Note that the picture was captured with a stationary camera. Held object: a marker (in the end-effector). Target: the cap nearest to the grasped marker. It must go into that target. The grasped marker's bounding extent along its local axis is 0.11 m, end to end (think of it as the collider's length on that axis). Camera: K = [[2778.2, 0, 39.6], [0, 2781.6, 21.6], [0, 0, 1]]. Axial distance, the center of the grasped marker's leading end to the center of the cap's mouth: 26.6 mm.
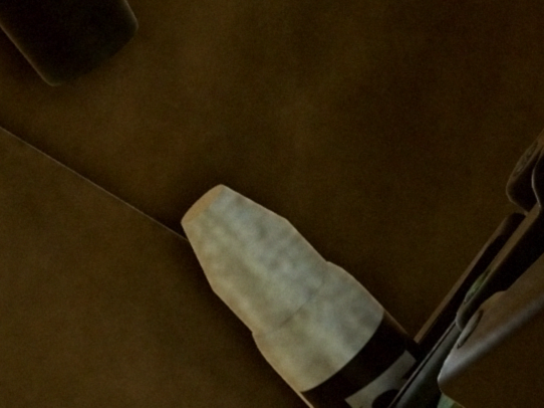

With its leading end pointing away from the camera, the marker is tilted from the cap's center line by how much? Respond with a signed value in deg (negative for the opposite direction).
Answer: 5
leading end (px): [202, 204]
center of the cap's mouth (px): [92, 52]
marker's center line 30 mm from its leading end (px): [344, 355]
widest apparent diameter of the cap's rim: 104 px
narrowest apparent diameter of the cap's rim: 25 px
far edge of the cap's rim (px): [85, 42]
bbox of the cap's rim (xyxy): [48, 21, 136, 84]
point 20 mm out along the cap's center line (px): [169, 167]
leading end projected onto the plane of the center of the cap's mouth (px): [99, 51]
